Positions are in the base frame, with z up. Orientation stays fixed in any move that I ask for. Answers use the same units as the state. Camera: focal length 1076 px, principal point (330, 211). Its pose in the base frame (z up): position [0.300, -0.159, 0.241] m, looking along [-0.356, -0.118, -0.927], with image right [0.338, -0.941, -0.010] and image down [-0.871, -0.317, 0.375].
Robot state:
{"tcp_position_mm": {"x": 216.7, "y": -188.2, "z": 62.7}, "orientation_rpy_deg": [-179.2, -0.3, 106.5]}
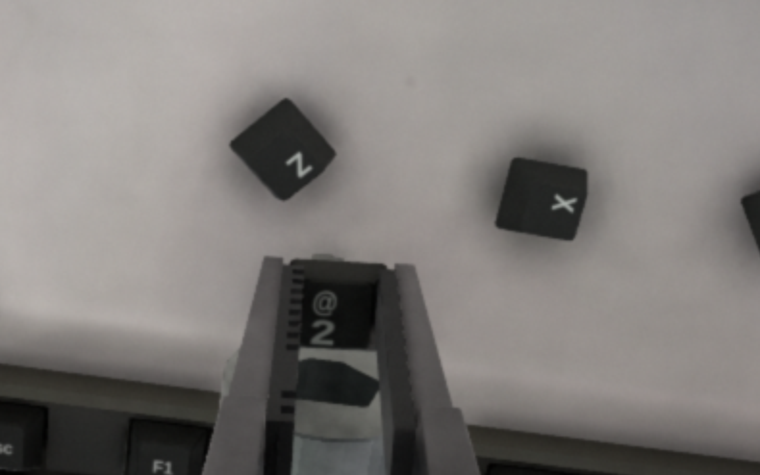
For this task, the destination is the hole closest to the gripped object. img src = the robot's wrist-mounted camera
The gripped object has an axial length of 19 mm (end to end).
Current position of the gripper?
{"x": 216.7, "y": -188.2, "z": 62.7}
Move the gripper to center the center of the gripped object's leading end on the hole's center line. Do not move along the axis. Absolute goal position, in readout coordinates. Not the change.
{"x": 216.6, "y": -187.9, "z": 59.5}
